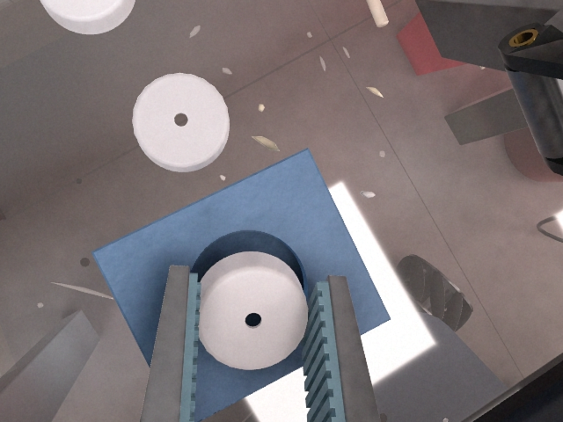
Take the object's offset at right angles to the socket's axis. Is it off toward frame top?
No
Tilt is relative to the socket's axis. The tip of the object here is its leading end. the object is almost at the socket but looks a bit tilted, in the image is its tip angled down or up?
its tip is angled up.
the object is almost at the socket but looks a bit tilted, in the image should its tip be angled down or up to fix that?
its tip should be angled down.
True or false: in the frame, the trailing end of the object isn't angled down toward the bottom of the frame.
False
